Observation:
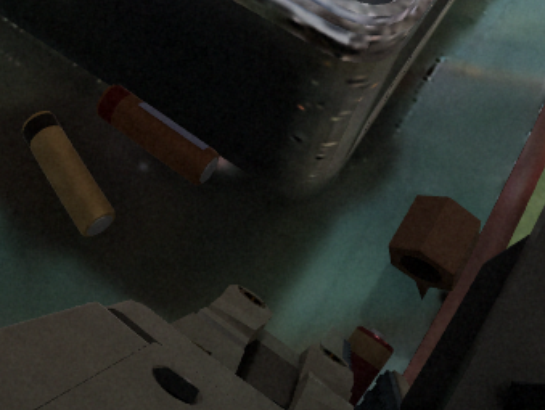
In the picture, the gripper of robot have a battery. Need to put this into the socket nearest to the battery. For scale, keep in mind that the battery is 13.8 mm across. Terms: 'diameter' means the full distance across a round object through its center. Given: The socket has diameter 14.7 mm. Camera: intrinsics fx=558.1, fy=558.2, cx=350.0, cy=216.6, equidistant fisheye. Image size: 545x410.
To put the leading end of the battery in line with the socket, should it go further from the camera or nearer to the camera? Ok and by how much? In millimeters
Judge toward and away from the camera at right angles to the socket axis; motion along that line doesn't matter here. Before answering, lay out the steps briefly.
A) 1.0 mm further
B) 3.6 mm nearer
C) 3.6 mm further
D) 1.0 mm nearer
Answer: Leading end at (379, 333), socket at (420, 269)
Gap along the axis ≈ 23.7 mm
Pushed straight in, it lands at (414, 270)
Its miss has a component of 4.1 px further from the camera
Scale that way ≈ 1.14 px/mm
Offset = 4.1 / 1.14 = 3.6 mm
Final answer: B
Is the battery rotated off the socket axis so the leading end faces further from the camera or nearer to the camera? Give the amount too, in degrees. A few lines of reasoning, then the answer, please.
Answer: If it were straight, the battery would be seen about 76° from end-on
It's seen about 85° from end-on
Its back end leans 85 - 76 = 9° further from the camera, so its leading end points nearer to the camera
Final answer: nearer, 9 degrees
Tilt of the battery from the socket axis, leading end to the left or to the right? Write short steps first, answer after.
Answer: Leading end at (379, 333)
10 mm back along its center line: (360, 359)
If it were straight, that would be at (363, 360)
The difference has a component of 3.1 px to the left
At about 3.26 px/mm, that's 3.1 / 3.26 = 1.0 mm
Its back end leans asin(1.0 / 10) = 6° that way, so its leading end points to the right
Final answer: right
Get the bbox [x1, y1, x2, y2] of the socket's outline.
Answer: [400, 255, 441, 282]
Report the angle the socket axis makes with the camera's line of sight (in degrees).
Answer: 68 degrees
